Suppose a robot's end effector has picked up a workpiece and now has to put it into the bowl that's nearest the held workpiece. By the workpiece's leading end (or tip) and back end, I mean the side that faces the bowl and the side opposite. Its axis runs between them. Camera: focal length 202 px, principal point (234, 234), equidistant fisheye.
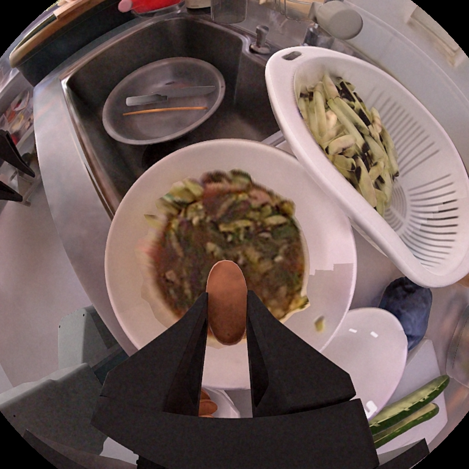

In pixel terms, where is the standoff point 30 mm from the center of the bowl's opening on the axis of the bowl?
(231, 264)
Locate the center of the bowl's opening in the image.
(230, 265)
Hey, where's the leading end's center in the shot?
(227, 306)
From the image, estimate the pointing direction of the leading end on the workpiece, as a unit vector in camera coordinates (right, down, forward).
[-0.02, 0.16, 0.99]
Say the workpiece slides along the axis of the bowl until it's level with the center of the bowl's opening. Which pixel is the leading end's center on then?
(227, 305)
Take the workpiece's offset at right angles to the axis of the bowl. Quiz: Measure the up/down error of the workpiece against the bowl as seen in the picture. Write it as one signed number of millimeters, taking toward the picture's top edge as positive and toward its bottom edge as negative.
-25 mm
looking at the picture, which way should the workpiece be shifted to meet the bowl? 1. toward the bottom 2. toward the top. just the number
2
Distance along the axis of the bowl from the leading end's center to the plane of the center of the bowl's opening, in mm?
Can't tell exactly when looking along the axis: probably 0 to 7 mm. A side view would help.
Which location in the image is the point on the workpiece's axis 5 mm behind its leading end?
(227, 307)
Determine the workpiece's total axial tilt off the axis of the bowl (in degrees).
1
